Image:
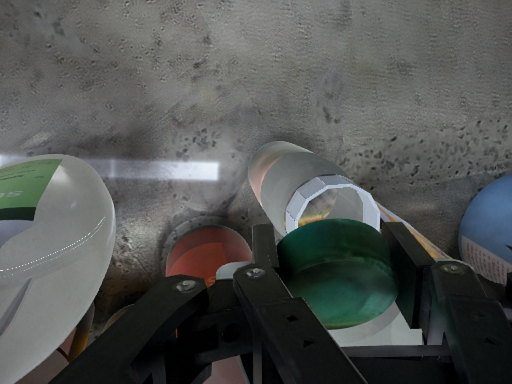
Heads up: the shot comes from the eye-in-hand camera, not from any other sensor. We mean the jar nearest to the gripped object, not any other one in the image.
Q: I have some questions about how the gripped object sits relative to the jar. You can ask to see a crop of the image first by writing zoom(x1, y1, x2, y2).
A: zoom(180, 110, 420, 350)
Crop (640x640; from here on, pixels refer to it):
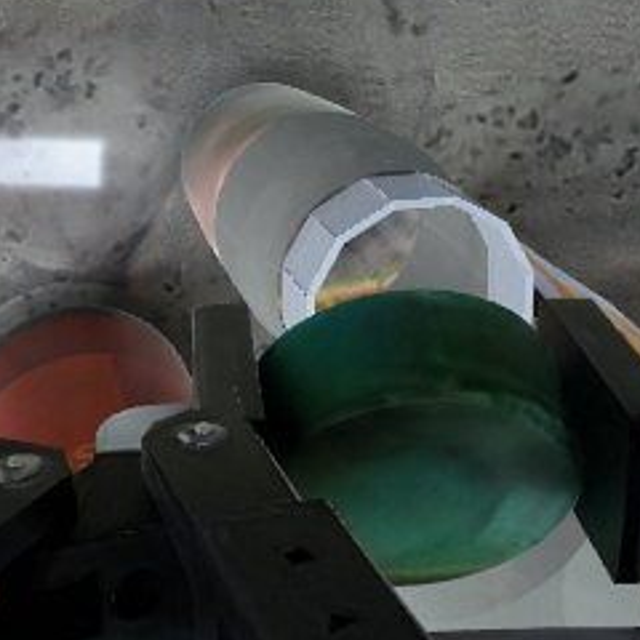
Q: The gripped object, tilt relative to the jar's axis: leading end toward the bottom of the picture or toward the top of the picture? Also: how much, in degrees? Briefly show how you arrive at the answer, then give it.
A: Leading end at (395, 393)
10 mm back along its center line: (407, 453)
If it were straight, that would be at (422, 425)
The difference has a component of 30.8 px toward the bottom of the picture
At about 7.14 px/mm, that's 30.8 / 7.14 = 4.3 mm
Its tail end leans asin(4.3 / 10) = 25° that way, so its leading end points toward the top of the picture
Answer: Up, 25 degrees
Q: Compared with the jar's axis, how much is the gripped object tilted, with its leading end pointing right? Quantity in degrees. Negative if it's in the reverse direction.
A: 8
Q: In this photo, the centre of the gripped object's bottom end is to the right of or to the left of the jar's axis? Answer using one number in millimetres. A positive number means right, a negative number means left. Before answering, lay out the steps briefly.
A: Leading end at (395, 393), jar at (421, 313)
Gap along the axis ≈ 18.9 mm
Pushed straight on, it lands at (352, 340)
Its miss has a component of 67.7 px left
Scale that way ≈ 6.41 px/mm
Offset = 67.7 / 6.41 = 10.6 mm
Answer: -10.6
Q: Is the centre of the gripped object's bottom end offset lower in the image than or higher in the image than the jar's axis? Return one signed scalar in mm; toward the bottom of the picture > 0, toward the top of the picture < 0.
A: 3.6
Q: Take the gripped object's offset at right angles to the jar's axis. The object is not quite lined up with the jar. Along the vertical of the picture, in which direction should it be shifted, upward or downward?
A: Upward
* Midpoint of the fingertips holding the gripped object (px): (386, 358)
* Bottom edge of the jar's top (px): (415, 424)
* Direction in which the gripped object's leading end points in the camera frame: [-0.03, -0.67, 0.74]
